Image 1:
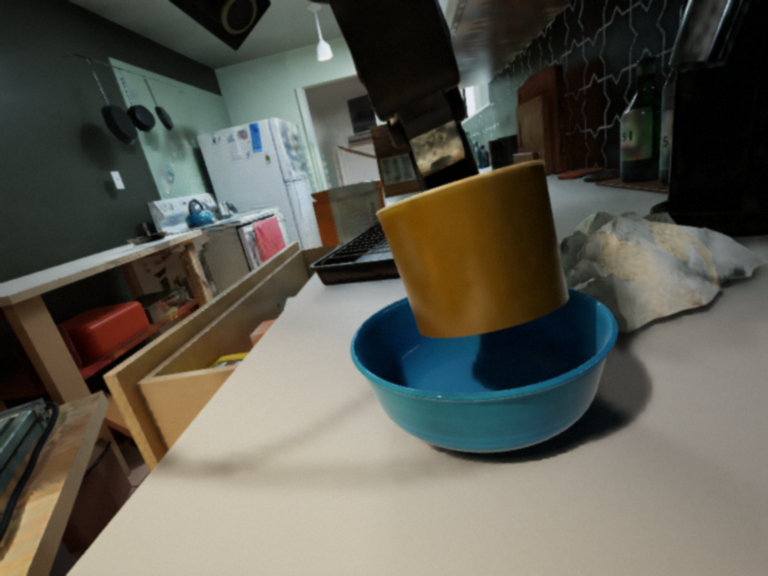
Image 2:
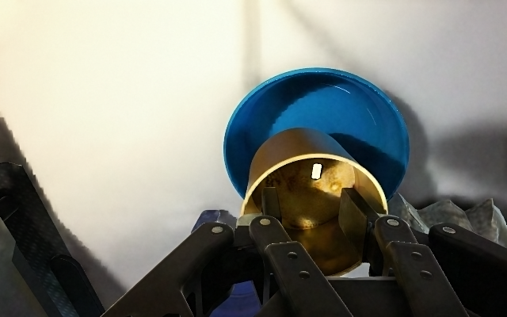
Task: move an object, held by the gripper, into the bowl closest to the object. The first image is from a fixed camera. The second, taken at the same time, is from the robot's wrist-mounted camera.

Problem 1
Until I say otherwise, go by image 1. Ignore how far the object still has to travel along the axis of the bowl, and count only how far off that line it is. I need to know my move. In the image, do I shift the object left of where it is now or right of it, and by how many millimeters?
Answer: Left of it, 8.5 mm
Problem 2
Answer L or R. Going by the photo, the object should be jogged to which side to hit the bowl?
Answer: L
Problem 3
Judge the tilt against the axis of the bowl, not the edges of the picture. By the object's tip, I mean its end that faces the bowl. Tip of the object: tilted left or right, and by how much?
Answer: Right by 7°
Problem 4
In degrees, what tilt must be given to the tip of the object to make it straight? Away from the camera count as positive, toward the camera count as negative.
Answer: +9°
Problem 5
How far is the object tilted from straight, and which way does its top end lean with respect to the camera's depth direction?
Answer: 9 degrees, top end away from the camera
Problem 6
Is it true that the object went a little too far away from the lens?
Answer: No
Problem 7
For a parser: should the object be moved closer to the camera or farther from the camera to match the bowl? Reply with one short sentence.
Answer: It should be moved farther from the camera.
